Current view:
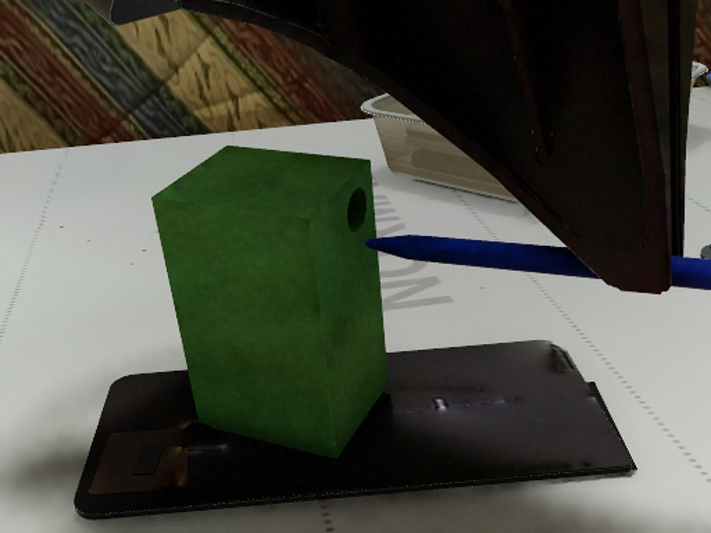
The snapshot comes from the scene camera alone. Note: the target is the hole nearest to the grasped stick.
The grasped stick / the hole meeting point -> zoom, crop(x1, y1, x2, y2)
crop(320, 150, 520, 350)
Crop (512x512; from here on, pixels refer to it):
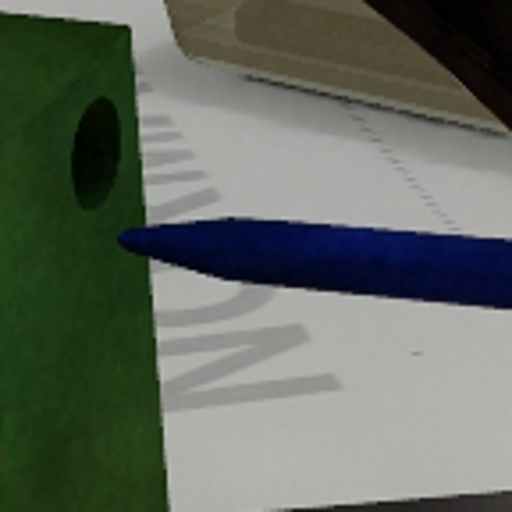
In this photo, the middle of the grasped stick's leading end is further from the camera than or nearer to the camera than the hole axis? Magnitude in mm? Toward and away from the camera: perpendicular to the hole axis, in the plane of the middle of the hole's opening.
Nearer, 0.6 mm
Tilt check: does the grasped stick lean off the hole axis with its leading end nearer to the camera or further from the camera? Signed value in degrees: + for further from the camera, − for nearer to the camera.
9
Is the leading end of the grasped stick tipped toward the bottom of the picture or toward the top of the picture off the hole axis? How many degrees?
Down, 3°
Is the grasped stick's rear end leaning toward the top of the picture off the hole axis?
Yes
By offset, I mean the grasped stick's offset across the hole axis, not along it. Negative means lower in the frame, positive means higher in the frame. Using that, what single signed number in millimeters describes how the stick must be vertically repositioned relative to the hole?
+8.0 mm
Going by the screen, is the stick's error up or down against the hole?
The error is down on the screen.
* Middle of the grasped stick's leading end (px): [119, 238]
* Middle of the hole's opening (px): [96, 154]
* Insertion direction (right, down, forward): [-0.90, -0.14, 0.40]
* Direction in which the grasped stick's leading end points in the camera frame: [-0.83, -0.09, 0.54]
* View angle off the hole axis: 66°
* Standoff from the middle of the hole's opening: 4.0 mm
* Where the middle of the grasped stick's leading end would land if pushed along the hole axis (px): [83, 233]
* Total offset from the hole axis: 8.1 mm
